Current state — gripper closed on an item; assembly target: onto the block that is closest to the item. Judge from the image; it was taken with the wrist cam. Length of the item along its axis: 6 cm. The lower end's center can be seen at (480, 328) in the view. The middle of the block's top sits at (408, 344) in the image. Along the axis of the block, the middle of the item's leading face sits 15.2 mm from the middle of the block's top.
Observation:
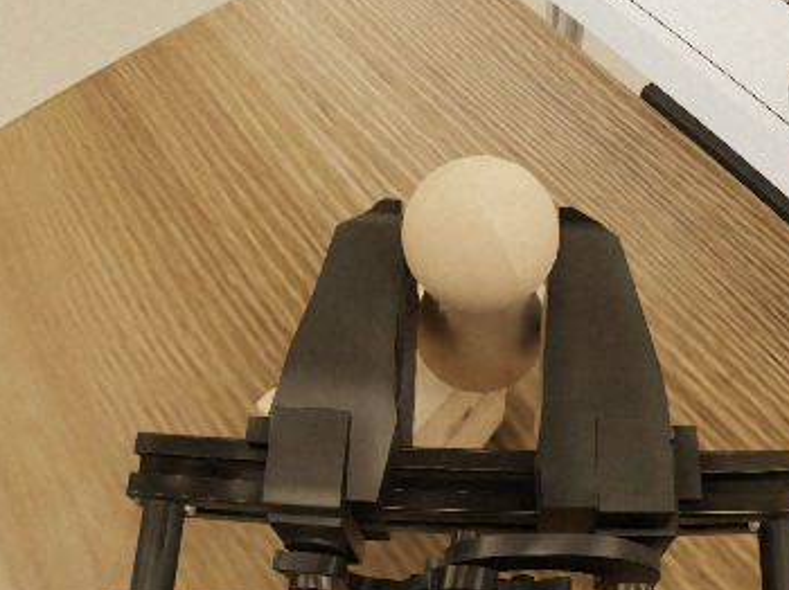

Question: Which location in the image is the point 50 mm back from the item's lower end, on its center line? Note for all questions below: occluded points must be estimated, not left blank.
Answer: (480, 234)

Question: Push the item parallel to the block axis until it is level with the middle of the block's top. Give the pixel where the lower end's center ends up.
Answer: (479, 365)

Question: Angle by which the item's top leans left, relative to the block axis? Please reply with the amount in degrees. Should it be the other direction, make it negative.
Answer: 1

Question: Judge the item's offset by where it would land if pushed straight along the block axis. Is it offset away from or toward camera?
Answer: Toward

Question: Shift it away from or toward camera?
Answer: Away

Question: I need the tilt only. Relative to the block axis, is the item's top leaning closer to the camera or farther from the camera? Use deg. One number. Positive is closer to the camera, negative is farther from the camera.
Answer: 15
